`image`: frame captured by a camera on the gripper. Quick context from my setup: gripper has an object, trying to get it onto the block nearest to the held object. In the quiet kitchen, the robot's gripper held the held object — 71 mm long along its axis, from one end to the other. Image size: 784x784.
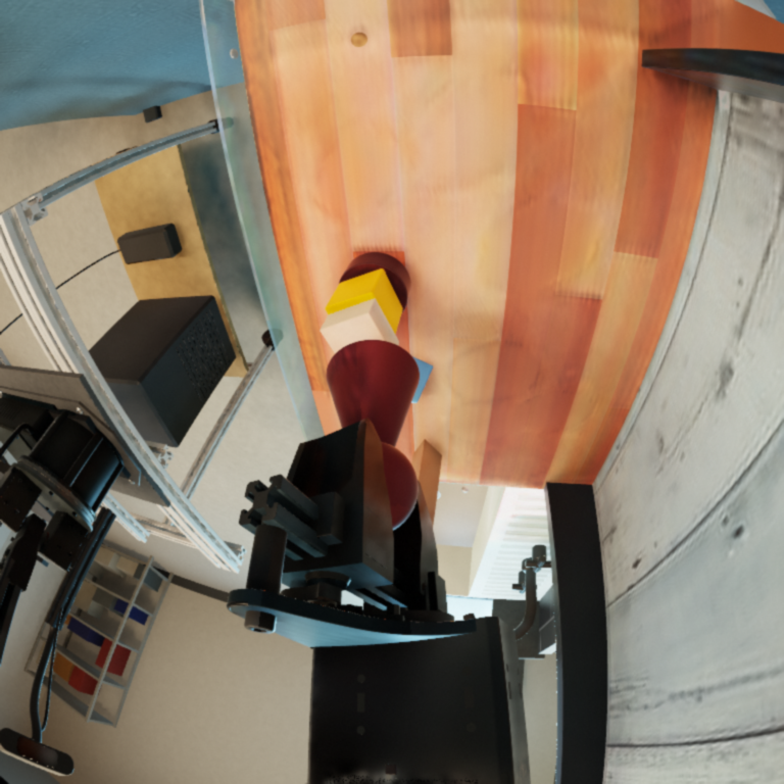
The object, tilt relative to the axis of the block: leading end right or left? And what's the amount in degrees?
Left, 11 degrees
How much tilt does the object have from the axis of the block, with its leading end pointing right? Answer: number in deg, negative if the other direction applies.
-11
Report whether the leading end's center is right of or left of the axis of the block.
Right
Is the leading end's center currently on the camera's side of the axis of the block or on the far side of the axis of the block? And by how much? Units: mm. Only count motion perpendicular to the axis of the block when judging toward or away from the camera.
Camera's side, 9 mm
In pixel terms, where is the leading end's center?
(372, 375)
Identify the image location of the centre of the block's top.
(357, 344)
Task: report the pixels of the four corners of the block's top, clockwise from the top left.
(318, 330), (369, 312), (395, 359), (346, 372)
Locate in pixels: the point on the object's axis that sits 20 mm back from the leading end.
(372, 410)
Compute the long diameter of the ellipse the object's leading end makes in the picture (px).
93 px
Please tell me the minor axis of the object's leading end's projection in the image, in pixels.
69 px
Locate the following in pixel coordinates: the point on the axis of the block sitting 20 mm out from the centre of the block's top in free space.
(346, 370)
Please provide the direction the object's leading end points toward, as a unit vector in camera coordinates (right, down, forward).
[-0.02, -0.70, 0.71]
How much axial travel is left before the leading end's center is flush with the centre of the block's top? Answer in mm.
27 mm
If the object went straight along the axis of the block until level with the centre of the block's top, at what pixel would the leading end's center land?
(384, 338)
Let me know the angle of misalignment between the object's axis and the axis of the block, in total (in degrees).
11 degrees
